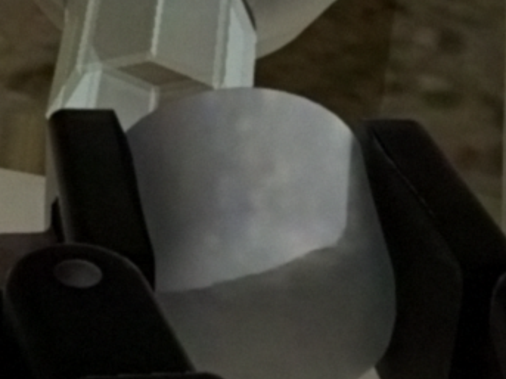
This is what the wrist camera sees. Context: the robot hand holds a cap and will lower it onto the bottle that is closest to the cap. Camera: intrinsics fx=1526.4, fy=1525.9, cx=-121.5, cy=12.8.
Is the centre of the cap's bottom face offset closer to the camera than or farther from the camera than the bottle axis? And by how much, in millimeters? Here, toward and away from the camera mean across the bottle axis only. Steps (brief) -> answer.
Leading end at (231, 183), bottle at (145, 126)
Gap along the axis ≈ 9.5 mm
Pushed straight on, it lands at (236, 123)
Its miss has a component of 13.8 px closer to the camera
Scale that way ≈ 6.26 px/mm
Offset = 13.8 / 6.26 = 2.2 mm
Answer: 2.2 mm closer
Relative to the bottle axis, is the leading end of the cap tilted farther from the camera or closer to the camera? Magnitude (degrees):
2° farther
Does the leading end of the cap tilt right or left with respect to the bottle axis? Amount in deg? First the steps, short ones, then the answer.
Leading end at (231, 183)
20 mm back along its center line: (258, 325)
If it were straight, that would be at (219, 327)
The difference has a component of 37.9 px right
At about 10.38 px/mm, that's 37.9 / 10.38 = 3.7 mm
Its tail end leans asin(3.7 / 20) = 11° that way, so its leading end points left
Answer: 11° left
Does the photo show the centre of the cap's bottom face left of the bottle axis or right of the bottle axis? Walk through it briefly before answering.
Leading end at (231, 183), bottle at (145, 126)
Gap along the axis ≈ 9.5 mm
Pushed straight on, it lands at (236, 123)
Its miss has a component of 89.6 px right
Scale that way ≈ 8.88 px/mm
Offset = 89.6 / 8.88 = 10.1 mm
Answer: right
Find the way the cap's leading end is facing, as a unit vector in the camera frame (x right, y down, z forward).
[0.05, -0.62, 0.78]
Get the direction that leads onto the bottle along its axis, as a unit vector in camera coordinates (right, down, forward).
[0.23, -0.64, 0.74]
